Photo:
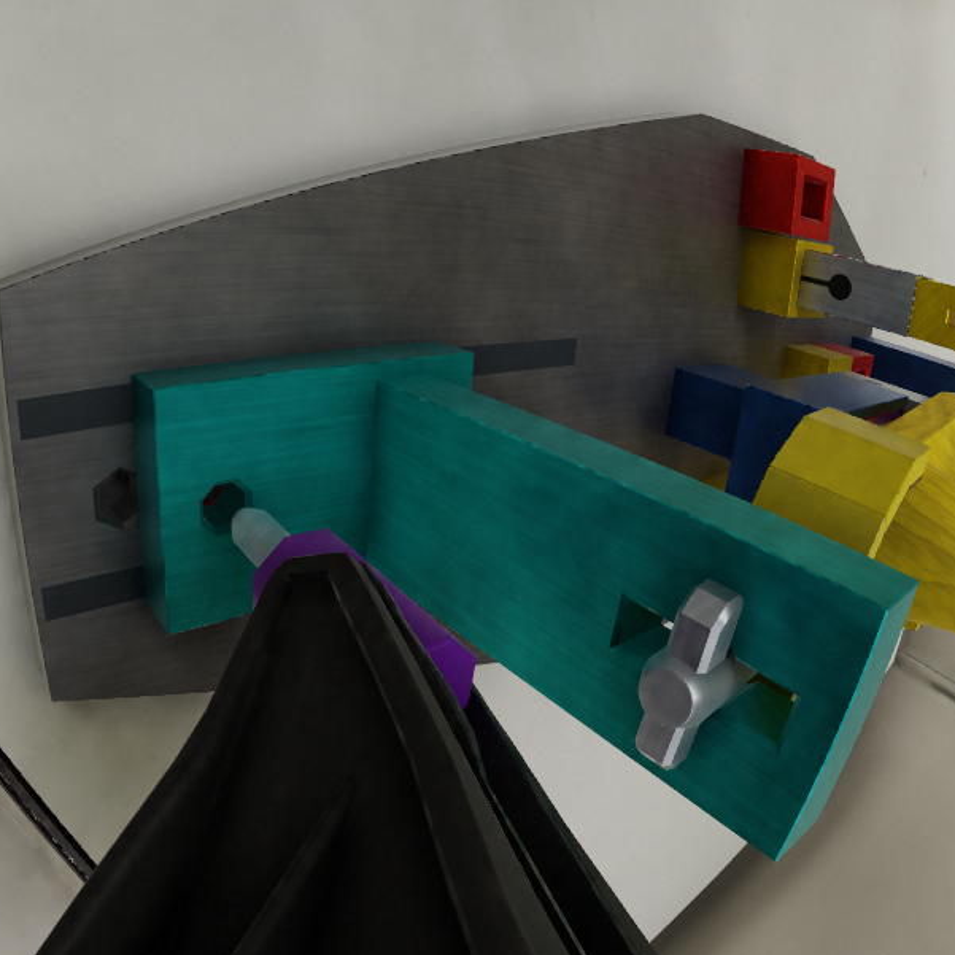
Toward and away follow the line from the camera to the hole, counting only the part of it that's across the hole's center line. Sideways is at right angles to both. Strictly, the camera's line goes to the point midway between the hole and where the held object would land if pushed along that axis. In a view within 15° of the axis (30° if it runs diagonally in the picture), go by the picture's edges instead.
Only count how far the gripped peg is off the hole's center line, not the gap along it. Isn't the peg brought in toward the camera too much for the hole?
Yes
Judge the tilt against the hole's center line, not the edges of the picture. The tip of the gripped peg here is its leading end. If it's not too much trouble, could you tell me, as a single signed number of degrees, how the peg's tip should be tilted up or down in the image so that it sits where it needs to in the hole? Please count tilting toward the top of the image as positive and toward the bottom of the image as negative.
-3°
